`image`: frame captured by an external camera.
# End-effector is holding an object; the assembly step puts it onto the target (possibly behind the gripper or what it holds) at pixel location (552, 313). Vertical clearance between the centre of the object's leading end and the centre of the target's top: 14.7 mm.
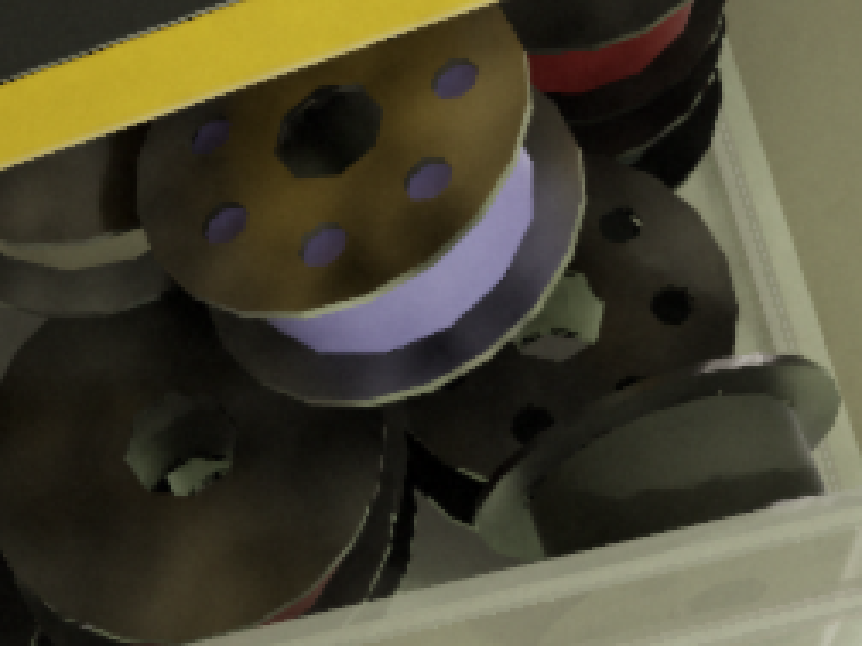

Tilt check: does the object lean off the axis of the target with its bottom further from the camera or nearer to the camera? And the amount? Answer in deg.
9° nearer
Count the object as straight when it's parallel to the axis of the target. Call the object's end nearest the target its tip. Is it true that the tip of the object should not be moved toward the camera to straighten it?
Yes
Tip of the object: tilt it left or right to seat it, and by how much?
Left by 17°
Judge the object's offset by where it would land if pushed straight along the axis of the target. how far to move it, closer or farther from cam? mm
farther, 1.4 mm
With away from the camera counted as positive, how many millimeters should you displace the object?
1.4 mm
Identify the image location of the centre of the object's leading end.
(393, 227)
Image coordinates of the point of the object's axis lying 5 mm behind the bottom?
(357, 173)
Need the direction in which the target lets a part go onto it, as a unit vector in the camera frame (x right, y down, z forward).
[0.03, 0.58, 0.82]
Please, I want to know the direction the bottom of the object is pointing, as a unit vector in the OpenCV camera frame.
[0.33, 0.64, 0.69]
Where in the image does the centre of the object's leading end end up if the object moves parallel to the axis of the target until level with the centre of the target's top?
(411, 350)
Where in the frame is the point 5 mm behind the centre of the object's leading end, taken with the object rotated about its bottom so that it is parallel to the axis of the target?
(387, 181)
